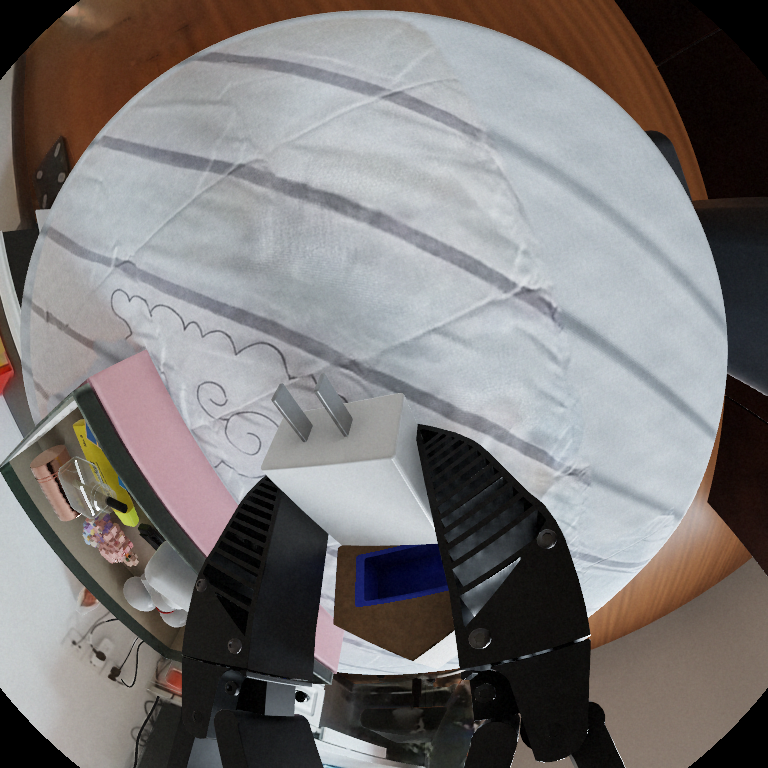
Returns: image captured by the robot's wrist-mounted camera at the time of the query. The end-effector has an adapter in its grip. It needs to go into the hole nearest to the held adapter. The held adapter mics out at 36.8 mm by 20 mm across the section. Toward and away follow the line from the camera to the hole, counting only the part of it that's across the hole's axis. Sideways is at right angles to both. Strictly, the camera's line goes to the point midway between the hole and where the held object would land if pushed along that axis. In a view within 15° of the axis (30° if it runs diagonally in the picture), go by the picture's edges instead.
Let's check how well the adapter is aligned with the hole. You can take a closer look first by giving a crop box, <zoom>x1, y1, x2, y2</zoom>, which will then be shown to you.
<zoom>190, 360, 530, 700</zoom>
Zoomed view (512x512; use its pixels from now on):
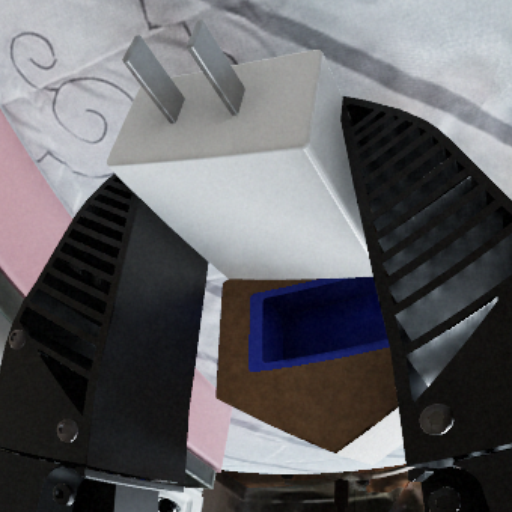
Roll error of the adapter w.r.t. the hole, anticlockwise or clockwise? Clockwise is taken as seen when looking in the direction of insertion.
clockwise
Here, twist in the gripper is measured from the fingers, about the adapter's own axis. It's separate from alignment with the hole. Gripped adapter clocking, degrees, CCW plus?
-10°
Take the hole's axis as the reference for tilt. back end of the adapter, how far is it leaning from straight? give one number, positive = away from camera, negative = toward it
-5°
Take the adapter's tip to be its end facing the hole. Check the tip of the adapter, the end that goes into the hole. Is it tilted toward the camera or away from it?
Away from it
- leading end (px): (307, 240)
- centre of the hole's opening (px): (325, 317)
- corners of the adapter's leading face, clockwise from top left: (243, 208), (388, 196), (385, 277), (227, 280)
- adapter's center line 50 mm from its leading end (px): (199, 95)
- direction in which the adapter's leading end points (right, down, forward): [0.36, 0.73, 0.58]
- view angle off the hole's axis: 31 degrees
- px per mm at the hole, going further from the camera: 3.1
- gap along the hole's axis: 32.2 mm
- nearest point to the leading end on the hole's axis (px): (273, 265)
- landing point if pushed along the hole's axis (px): (353, 296)
